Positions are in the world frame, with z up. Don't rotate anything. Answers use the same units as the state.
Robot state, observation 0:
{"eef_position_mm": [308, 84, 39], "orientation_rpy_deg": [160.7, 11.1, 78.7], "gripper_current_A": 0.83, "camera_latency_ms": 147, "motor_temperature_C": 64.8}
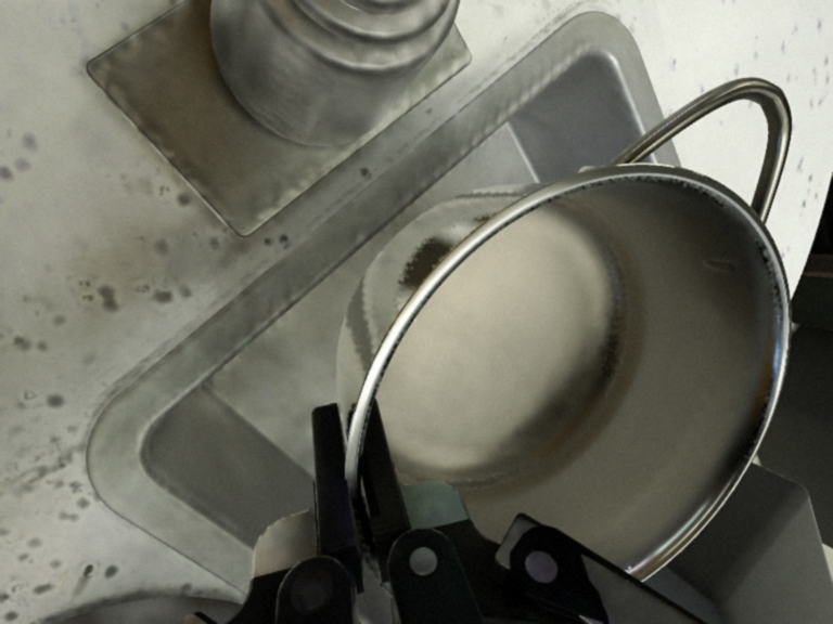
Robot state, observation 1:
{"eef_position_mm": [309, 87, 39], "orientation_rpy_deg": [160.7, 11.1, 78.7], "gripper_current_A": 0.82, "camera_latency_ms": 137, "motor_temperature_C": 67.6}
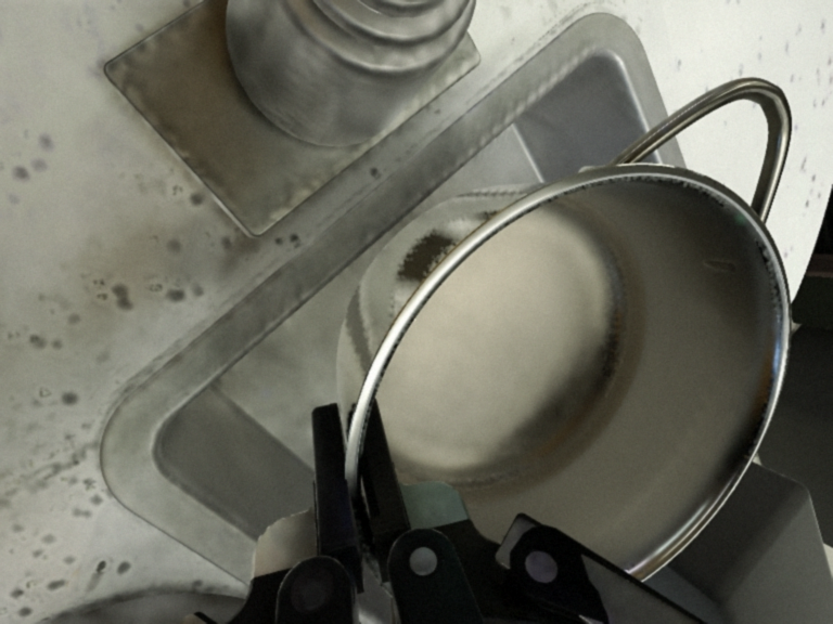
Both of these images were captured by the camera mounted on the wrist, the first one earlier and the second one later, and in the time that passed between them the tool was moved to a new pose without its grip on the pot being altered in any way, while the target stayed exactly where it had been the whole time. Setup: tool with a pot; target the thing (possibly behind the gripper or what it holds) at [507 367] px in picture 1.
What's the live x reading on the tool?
309 mm
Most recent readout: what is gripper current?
0.82 A
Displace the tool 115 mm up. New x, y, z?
[309, 87, 154]
